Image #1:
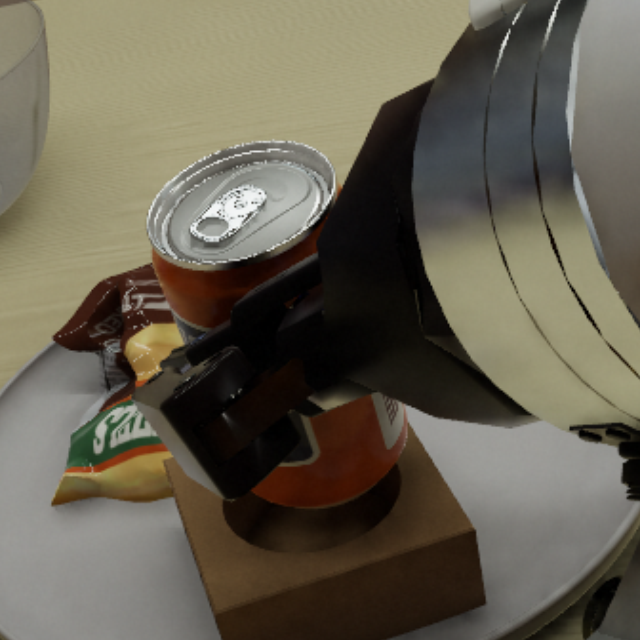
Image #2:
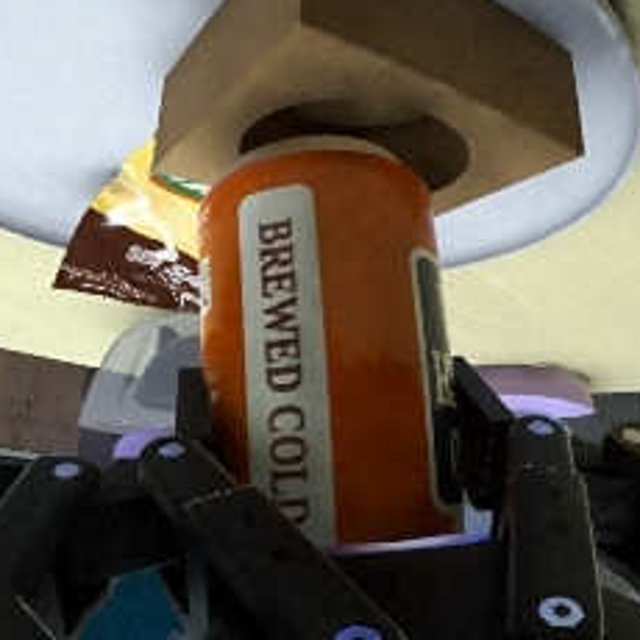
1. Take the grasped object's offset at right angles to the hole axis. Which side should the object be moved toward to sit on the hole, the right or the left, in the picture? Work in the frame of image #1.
left
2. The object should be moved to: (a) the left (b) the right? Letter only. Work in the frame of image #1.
a
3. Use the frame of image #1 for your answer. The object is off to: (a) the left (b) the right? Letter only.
b
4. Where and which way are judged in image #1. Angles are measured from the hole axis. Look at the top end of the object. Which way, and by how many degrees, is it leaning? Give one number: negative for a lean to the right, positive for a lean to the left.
+4.0°
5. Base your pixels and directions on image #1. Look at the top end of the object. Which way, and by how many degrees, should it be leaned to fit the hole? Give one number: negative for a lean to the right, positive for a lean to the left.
-4.0°
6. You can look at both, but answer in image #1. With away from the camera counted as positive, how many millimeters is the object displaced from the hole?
8.1 mm
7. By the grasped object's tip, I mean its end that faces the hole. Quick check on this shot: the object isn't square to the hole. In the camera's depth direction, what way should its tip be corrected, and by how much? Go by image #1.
Toward the camera, 7.0°
